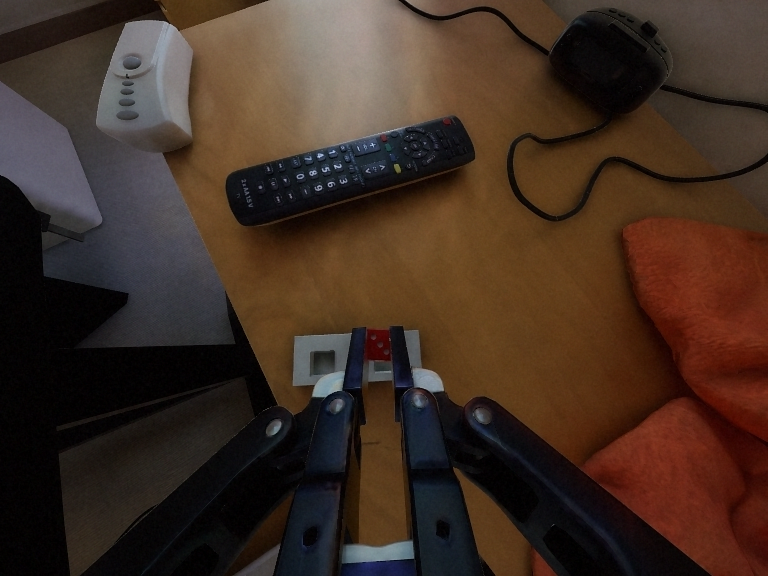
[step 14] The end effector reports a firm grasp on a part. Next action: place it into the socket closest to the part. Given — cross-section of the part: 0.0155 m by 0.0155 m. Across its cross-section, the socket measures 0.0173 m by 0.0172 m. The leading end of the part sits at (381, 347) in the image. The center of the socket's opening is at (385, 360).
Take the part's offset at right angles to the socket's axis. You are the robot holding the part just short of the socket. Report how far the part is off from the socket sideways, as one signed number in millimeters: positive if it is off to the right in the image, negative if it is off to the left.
-3.9 mm
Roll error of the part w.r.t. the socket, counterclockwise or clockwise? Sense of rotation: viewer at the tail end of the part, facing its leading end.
clockwise
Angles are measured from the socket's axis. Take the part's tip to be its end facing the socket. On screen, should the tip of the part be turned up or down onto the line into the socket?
up
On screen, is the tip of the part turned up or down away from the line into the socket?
down
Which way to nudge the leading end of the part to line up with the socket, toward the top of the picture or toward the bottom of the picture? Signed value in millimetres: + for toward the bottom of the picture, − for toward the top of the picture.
10.3
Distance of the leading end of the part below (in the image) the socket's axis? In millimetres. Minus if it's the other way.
-10.3
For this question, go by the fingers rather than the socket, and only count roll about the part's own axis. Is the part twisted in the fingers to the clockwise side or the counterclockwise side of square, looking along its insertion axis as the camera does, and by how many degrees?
the clockwise side, 6 degrees
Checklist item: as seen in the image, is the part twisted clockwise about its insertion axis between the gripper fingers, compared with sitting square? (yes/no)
Yes
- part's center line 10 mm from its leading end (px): (380, 345)
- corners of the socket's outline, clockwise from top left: (373, 348), (397, 346), (398, 372), (374, 373)
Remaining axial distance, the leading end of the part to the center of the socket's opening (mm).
Unclear when looking along the axis: about 28 to 45 mm. A look from the side would settle it.
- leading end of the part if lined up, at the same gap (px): (387, 366)
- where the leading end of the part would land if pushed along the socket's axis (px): (380, 345)
